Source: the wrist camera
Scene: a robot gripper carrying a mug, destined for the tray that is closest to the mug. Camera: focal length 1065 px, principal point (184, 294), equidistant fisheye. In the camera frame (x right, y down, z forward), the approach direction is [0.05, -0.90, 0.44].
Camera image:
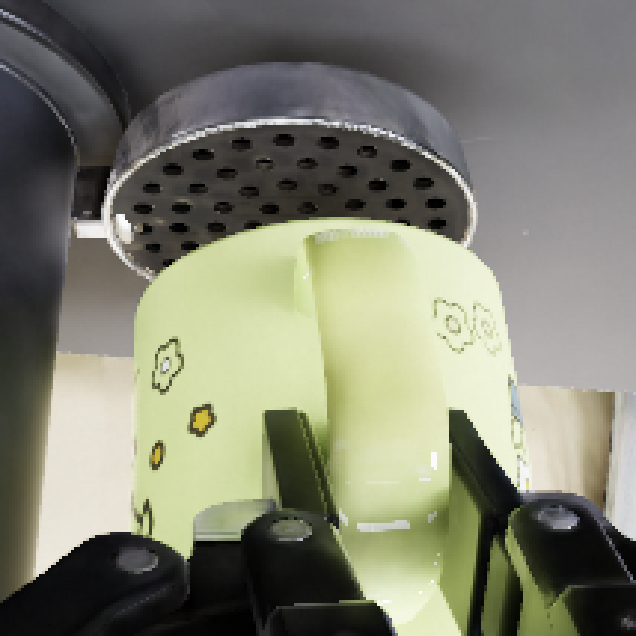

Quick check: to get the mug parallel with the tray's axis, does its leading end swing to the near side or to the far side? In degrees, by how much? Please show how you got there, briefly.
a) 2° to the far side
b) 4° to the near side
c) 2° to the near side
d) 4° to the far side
Leading end at (318, 318)
30 mm back along its center line: (326, 440)
If it were straight, that would be at (317, 444)
The difference has a component of 3.1 px to the near side
At about 1.45 px/mm, that's 3.1 / 1.45 = 2.1 mm
Its tail end leans asin(2.1 / 30) = 4° that way, so its leading end points to the far side
=> b
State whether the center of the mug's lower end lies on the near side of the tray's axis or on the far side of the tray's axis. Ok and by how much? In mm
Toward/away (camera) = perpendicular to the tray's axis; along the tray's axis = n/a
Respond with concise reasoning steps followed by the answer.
Leading end at (318, 318), tray at (274, 230)
Gap along the axis ≈ 23.4 mm
Pushed straight on, it lands at (317, 229)
Its miss has a component of 1.7 px to the near side
Scale that way ≈ 2.07 px/mm
Offset = 1.7 / 2.07 = 0.8 mm
=> 0.8 mm to the near side
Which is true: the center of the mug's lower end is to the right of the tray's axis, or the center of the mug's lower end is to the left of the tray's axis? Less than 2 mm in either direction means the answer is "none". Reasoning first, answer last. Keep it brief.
Leading end at (318, 318), tray at (274, 230)
Gap along the axis ≈ 23.4 mm
Pushed straight on, it lands at (317, 229)
Its miss has a component of 43.7 px right
Scale that way ≈ 4.19 px/mm
Offset = 43.7 / 4.19 = 10.4 mm
=> Right
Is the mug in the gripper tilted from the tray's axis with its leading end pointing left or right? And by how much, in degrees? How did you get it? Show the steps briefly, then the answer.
Leading end at (318, 318)
30 mm back along its center line: (326, 440)
If it were straight, that would be at (317, 444)
The difference has a component of 8.6 px right
At about 4.61 px/mm, that's 8.6 / 4.61 = 1.9 mm
Its tail end leans asin(1.9 / 30) = 4° that way, so its leading end points left
=> 4° left
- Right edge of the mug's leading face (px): (497, 310)
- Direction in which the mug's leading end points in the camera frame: [0.00, -0.86, 0.51]
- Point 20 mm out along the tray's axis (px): (273, 306)
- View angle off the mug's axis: 61°
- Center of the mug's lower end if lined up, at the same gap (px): (272, 319)
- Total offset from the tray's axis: 10.5 mm
